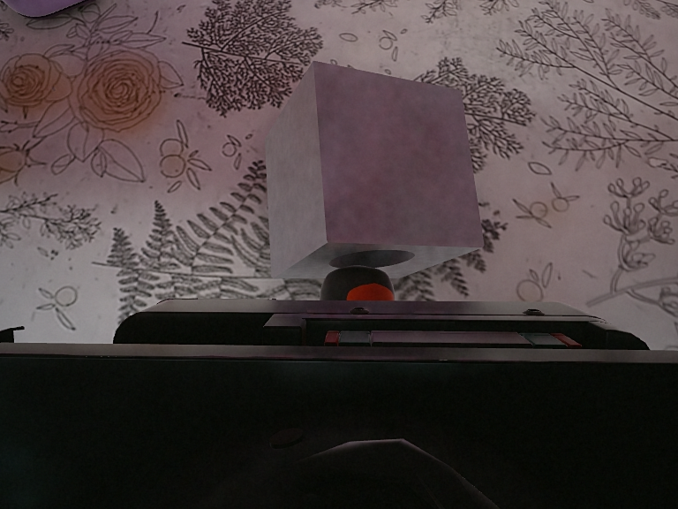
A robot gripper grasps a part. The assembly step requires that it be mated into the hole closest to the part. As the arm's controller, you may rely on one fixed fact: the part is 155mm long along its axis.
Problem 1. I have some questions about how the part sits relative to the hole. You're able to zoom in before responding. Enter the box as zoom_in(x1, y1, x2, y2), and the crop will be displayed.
zoom_in(270, 120, 500, 350)
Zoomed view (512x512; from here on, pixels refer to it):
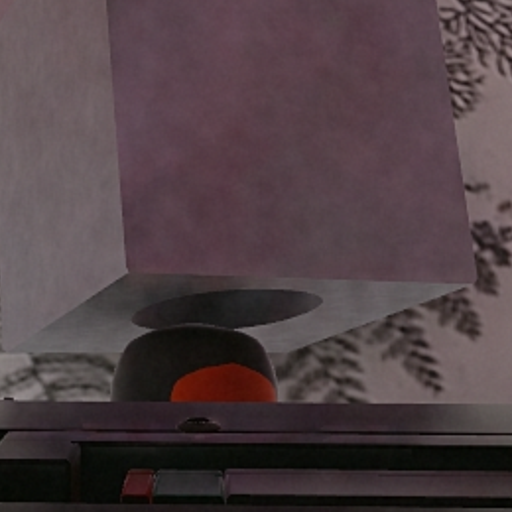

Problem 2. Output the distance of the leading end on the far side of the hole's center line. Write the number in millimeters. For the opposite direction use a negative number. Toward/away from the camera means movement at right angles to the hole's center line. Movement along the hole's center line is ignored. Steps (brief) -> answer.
Leading end at (192, 328), hole at (225, 311)
Gap along the axis ≈ 2.5 mm
Pushed straight in, it lands at (191, 310)
Its miss has a component of 4.1 px towards the camera
Scale that way ≈ 1.5 px/mm
Offset = 4.1 / 1.5 = 2.7 mm
Answer: -2.7

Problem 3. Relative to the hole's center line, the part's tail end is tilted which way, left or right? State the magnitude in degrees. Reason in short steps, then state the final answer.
Leading end at (192, 328)
10 mm back along its center line: (193, 401)
If it were straight, that would be at (199, 401)
The difference has a component of 5.5 px left
At about 7.45 px/mm, that's 5.5 / 7.45 = 0.7 mm
Its tail end leans asin(0.7 / 10) = 4° that way, so its leading end points right
Answer: 4° left

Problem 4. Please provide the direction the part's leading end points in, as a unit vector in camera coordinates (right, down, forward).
[0.00, -0.97, 0.25]

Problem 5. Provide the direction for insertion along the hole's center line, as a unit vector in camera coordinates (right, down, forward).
[-0.08, -0.97, 0.22]

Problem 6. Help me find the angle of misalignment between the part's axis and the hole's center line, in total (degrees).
5
